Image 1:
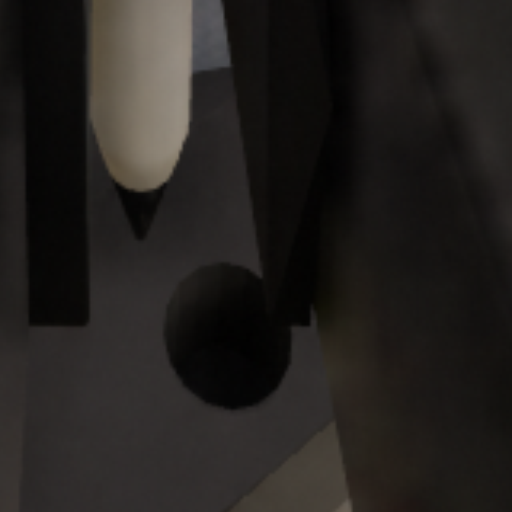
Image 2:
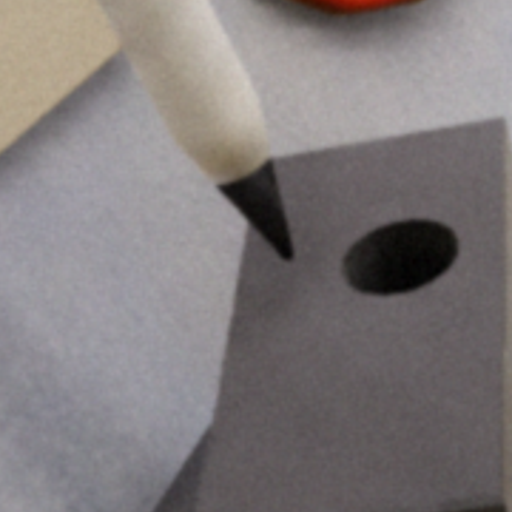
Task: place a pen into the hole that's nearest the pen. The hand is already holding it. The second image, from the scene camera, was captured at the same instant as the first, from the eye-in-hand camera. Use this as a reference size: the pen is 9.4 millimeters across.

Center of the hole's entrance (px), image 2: (399, 256)
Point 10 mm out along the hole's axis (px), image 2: (376, 179)
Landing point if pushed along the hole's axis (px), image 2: (301, 291)
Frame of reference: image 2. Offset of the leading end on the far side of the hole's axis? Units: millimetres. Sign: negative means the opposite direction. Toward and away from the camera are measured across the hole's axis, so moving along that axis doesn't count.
-1
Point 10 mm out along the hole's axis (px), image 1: (231, 292)
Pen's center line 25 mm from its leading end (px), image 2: (181, 55)
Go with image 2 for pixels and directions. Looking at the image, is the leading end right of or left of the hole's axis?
Left
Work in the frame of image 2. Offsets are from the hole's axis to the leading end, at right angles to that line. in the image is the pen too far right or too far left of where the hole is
too far left
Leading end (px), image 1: (140, 240)
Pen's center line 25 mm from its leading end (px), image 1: (140, 64)
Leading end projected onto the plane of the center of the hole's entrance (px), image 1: (140, 256)
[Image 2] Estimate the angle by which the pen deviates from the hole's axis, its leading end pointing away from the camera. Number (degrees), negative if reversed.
-10
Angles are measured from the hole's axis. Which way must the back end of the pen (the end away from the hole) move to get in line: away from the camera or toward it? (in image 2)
Toward it
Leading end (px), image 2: (291, 262)
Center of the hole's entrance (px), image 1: (227, 333)
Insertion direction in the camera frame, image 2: [0.23, 0.79, 0.57]
